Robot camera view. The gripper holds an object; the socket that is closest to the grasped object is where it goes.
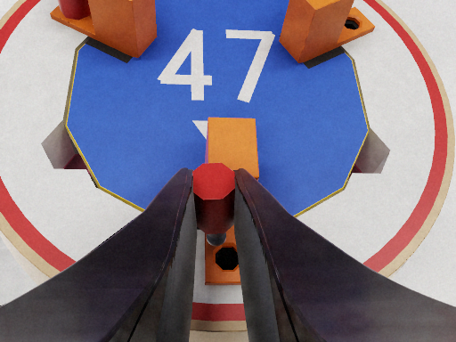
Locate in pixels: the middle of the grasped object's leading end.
[216, 243]
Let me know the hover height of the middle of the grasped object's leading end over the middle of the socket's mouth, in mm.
1 mm
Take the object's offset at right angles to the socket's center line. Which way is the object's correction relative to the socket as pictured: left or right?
Right
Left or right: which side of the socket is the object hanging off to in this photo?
left
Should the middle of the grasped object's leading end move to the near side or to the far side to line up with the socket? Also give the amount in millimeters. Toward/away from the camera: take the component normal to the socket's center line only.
near side, 3 mm
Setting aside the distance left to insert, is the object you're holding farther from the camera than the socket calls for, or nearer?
Farther
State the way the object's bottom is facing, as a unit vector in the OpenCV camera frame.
[0.02, 0.63, 0.77]
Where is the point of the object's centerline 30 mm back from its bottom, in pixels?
[212, 183]
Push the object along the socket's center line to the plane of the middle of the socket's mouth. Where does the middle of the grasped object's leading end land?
[216, 244]
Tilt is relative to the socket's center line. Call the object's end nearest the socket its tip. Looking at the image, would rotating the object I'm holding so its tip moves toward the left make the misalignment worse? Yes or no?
No
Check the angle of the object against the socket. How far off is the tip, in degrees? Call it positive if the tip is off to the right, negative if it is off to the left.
+8.0°
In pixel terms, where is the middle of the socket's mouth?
[227, 256]
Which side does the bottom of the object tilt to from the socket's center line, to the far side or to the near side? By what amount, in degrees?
near side, 8.2°
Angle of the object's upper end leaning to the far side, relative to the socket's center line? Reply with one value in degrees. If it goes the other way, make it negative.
8.2
